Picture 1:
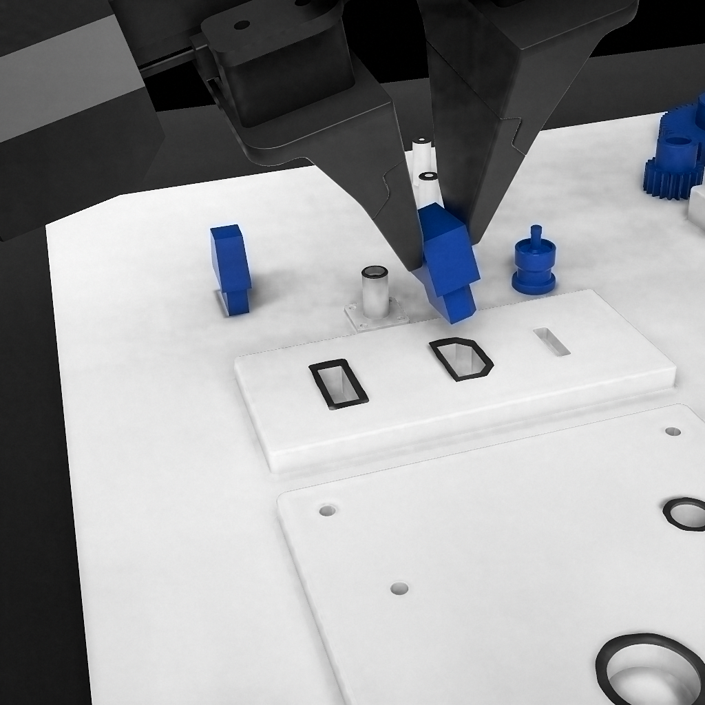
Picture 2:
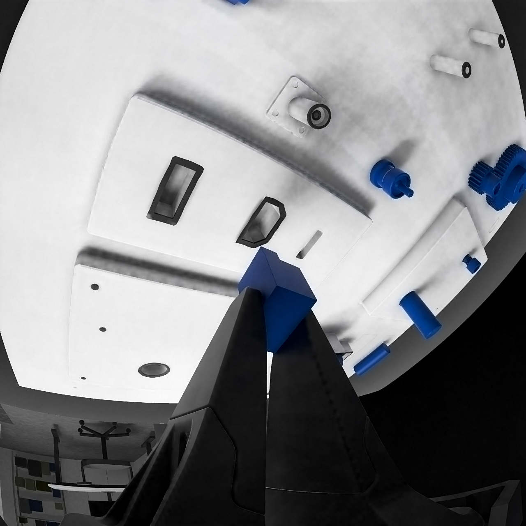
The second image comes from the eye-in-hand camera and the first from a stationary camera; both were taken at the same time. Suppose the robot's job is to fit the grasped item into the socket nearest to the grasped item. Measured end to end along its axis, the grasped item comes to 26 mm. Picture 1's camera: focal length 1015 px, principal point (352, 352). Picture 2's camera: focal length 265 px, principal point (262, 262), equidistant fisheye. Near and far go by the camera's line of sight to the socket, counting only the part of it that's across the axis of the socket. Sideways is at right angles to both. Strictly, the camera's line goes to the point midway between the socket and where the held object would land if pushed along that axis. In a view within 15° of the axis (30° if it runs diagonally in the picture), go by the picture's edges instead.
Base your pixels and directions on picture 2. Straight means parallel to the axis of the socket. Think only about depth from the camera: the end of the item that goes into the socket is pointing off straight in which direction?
Away from the camera
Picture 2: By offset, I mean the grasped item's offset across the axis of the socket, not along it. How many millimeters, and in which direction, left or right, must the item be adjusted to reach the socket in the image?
8.9 mm, right
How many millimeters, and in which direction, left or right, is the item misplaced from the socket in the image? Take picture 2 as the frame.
8.9 mm, left
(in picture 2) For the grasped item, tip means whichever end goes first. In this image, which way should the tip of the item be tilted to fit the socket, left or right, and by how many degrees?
Left, 3 degrees
